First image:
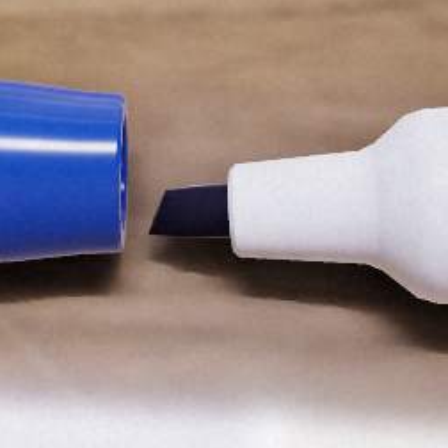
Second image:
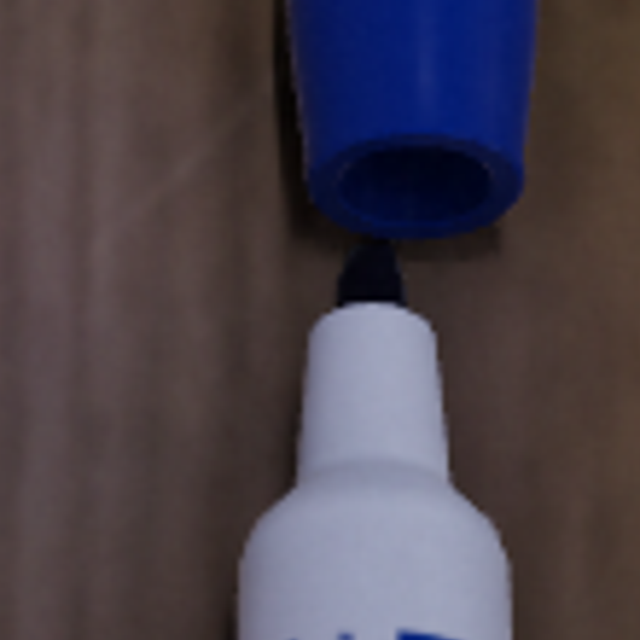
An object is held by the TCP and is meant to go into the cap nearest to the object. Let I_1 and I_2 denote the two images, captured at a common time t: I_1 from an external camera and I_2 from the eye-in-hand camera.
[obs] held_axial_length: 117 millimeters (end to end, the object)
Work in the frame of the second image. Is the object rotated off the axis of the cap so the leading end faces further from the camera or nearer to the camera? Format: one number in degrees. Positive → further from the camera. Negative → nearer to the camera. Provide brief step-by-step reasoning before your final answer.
If it were straight, the object would be seen about 61° from end-on
It's seen about 54° from end-on
Its rear end leans 61 - 54 = 7° nearer to the camera, so its leading end points further from the camera
Answer: 7

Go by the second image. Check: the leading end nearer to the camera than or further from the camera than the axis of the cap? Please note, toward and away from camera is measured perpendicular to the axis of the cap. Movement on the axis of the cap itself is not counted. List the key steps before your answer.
The second image: leading end at (363,239), cap at (415,188)
The first image: leading end at (145,221), cap at (124,172)
Let g be the gap along the axis, d the offset away from the second image's camera, and s the offset to the right in the second image
s ≈ -3.7 mm
In the second image it looks 3.4 mm out along the axis: 0.87 g + 0.49 d + 0.01 s = 3.4
In the first image it looks 2.2 mm out along the axis: 1.0 g + 0.05 d + 0.02 s = 2.2
Solving: g = 2.1 mm, d = 3.3 mm
Answer: further

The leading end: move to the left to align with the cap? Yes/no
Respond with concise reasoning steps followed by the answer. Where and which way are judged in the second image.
Leading end at (363,239), cap at (415,188)
Gap along the axis ≈ 2.1 mm
Pushed straight in, it lands at (362,212)
Its miss has a component of 52.9 px to the left
Scale that way ≈ 14.2 px/mm
Offset = 52.9 / 14.2 = 3.7 mm
Answer: no
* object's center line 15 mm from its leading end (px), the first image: (299,216)
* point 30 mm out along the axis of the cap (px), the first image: (436,177)
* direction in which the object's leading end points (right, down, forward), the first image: [-0.98, 0.06, 0.18]
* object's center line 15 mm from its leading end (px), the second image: (364,421)
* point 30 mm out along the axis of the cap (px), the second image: (421,591)
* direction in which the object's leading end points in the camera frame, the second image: [-0.01, -0.92, 0.38]
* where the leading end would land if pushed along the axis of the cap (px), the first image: (124,220)
